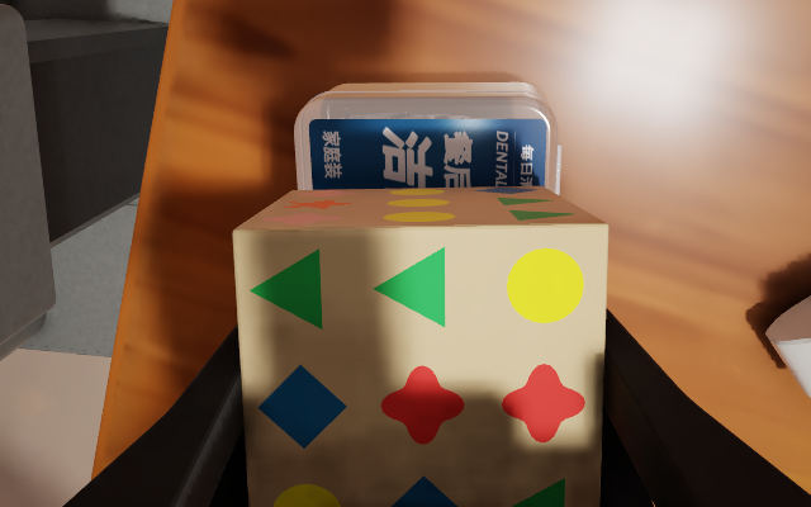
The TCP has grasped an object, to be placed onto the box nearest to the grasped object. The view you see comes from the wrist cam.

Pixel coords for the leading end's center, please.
[418, 310]

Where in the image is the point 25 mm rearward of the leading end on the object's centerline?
[420, 344]

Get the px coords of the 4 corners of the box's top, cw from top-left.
[289, 99], [559, 97], [543, 460], [313, 449]

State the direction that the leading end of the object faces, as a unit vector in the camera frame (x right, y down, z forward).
[0.01, -0.19, 0.98]

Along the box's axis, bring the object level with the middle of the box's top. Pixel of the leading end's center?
[422, 294]

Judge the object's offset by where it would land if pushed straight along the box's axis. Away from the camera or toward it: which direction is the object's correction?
Toward the camera.

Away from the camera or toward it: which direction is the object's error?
Away from the camera.

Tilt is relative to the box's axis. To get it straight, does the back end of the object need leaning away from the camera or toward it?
Away from the camera

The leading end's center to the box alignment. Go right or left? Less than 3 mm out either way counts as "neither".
neither

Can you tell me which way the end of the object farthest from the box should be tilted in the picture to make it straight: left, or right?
Left
